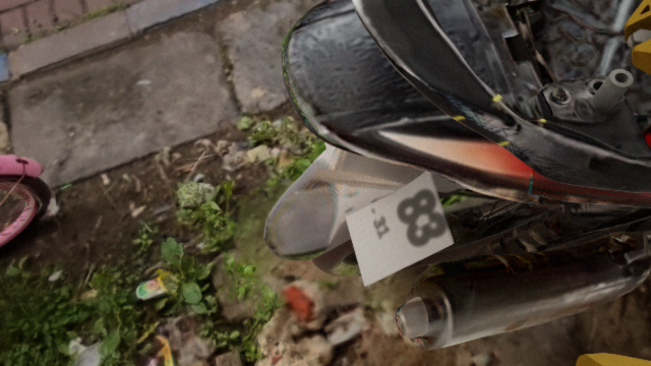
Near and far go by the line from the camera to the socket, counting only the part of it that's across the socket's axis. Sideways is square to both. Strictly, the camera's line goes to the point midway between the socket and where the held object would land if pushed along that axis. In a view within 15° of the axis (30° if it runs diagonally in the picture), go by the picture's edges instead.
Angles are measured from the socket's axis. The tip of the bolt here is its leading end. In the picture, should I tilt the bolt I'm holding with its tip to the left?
Yes
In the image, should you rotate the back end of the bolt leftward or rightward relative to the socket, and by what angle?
Rightward, 8°
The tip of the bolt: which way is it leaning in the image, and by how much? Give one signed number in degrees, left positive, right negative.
-8°
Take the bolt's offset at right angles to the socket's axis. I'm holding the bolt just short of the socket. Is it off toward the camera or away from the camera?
It's off toward the camera.
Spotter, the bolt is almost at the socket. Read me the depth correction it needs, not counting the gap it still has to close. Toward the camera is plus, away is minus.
-5 mm
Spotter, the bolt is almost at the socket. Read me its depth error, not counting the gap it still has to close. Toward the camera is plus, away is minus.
+5 mm
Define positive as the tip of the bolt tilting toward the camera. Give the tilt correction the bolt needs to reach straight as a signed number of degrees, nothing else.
9
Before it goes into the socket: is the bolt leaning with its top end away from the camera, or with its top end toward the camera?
toward
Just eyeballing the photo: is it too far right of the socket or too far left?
It's too far left.
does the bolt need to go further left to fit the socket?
no
